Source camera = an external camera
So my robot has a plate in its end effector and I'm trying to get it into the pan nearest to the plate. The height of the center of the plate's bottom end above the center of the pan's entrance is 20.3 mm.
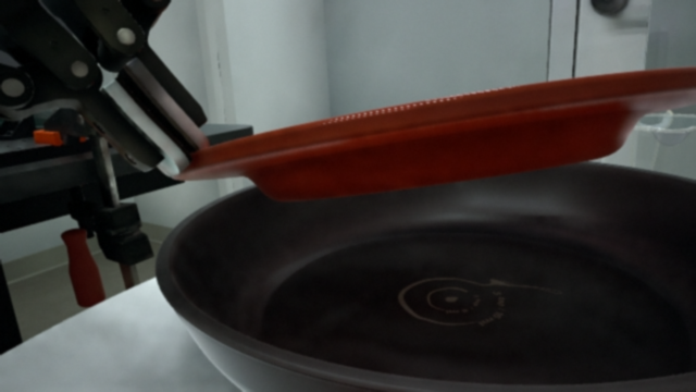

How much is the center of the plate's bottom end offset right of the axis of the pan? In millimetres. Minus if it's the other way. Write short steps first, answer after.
Lower end at [434, 178], pan at [458, 211]
Gap along the axis ≈ 20.3 mm
Pushed straight in, it lands at [435, 215]
Its miss has a component of 22.9 px left
Scale that way ≈ 1.88 px/mm
Offset = 22.9 / 1.88 = 12.2 mm
Final answer: -12.2

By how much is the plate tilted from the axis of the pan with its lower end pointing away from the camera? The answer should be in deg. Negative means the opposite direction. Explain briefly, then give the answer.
If it were straight, the plate would be seen about 77° from end-on
It's seen about 88° from end-on
Its back end leans 88 - 77 = 11° farther from the camera, so its lower end points closer to the camera
Final answer: -11

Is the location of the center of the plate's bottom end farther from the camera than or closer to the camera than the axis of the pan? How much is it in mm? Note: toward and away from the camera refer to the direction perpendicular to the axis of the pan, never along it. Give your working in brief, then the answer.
Lower end at [434, 178], pan at [458, 211]
Gap along the axis ≈ 20.3 mm
Pushed straight in, it lands at [435, 215]
Its miss has a component of 4.8 px closer to the camera
Scale that way ≈ 0.55 px/mm
Offset = 4.8 / 0.55 = 8.7 mm
Final answer: Closer, 8.7 mm

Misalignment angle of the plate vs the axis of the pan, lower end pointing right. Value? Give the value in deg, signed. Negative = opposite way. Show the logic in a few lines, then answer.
Lower end at [434, 178]
20 mm back along its center line: [429, 141]
If it were straight, that would be at [434, 141]
The difference has a component of 5.1 px left
At about 1.95 px/mm, that's 5.1 / 1.95 = 2.6 mm
Its back end leans asin(2.6 / 20) = 7° that way, so its lower end points right
Final answer: 7
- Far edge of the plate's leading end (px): [440, 174]
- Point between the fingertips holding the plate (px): [189, 160]
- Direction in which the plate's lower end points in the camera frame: [0.15, 0.99, 0.04]
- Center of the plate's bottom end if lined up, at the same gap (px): [458, 174]
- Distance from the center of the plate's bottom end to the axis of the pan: 15.0 mm
